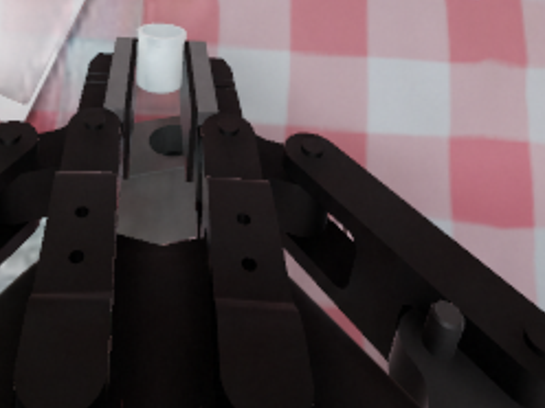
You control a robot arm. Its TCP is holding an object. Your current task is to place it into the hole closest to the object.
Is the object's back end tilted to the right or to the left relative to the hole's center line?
right
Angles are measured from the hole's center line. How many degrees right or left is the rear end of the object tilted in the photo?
5.6° right.
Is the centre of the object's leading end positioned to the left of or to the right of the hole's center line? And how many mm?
4 mm left
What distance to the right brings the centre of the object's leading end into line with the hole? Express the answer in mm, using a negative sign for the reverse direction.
4
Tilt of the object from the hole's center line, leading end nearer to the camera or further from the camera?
nearer
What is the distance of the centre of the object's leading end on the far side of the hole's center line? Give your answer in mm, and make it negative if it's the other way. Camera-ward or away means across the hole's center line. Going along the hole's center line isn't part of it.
3
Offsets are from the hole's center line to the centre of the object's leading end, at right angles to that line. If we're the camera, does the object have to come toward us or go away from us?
toward us
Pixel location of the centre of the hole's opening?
(173, 139)
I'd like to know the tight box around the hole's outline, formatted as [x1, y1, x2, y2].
[148, 124, 198, 156]
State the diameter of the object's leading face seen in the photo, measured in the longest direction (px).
45
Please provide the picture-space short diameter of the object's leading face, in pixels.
19
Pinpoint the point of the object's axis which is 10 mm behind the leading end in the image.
(160, 54)
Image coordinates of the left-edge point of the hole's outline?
(148, 140)
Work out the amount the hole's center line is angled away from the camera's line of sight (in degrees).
52.9
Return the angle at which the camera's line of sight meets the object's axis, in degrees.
66.1
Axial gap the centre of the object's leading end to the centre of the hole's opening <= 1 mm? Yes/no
no
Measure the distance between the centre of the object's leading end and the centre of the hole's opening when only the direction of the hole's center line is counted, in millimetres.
18
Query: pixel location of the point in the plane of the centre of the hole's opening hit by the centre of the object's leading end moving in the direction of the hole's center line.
(161, 134)
